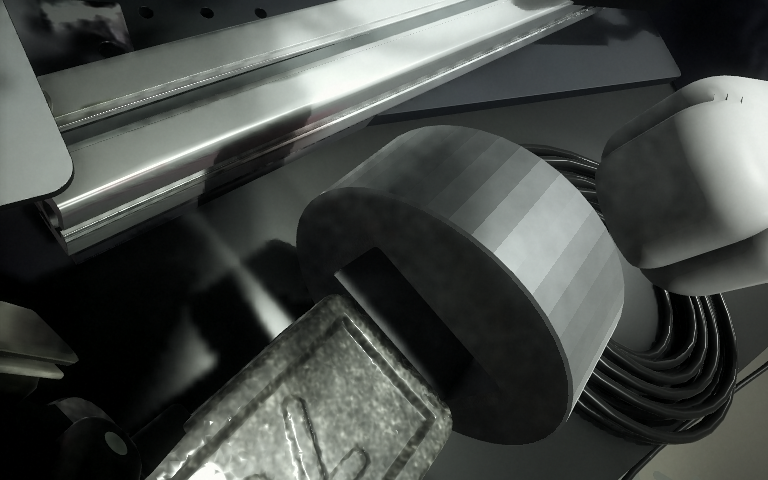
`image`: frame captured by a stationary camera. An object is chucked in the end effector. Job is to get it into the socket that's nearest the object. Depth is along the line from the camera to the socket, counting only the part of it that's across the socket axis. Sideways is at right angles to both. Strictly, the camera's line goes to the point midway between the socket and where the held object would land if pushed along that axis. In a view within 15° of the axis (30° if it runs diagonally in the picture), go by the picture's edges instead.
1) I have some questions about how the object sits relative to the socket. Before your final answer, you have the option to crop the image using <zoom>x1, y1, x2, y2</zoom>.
<zoom>180, 130, 530, 480</zoom>
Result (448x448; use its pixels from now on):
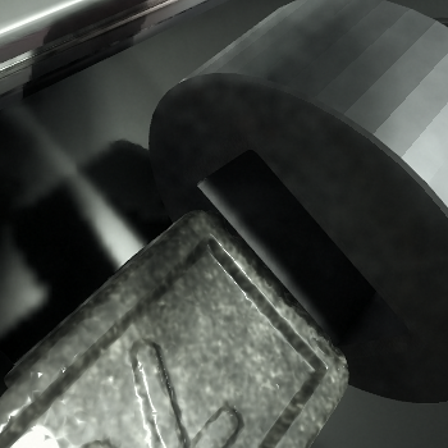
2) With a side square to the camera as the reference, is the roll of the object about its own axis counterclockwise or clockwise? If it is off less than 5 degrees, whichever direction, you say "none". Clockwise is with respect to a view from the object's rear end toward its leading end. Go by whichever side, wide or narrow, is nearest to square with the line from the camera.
clockwise
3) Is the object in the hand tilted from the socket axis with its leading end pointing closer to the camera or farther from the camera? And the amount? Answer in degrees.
6.6 degrees farther
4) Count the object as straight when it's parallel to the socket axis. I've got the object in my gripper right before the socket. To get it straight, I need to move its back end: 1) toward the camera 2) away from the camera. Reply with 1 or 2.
2
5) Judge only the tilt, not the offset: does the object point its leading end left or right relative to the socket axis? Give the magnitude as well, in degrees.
1.0 degrees left
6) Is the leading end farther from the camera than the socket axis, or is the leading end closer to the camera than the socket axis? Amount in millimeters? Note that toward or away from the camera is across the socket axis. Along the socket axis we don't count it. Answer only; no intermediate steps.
12.3 mm farther
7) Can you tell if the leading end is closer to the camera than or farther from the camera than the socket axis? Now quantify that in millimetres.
12.3 mm farther
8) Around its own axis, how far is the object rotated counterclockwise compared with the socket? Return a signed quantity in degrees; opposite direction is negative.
2.8
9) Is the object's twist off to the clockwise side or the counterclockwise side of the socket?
counterclockwise
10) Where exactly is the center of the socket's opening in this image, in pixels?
[297, 254]
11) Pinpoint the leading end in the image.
[254, 294]
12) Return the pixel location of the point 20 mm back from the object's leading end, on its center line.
[201, 357]
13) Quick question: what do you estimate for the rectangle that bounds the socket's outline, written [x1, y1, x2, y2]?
[196, 143, 414, 346]
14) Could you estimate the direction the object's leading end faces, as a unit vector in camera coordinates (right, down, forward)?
[0.56, -0.51, 0.66]
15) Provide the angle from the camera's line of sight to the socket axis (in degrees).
60.4
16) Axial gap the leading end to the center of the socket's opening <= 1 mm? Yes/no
no
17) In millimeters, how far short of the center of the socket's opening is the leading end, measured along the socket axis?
8.4 mm
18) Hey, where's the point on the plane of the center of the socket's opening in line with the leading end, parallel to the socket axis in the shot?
[276, 269]
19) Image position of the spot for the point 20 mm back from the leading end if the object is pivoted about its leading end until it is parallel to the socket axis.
[197, 358]
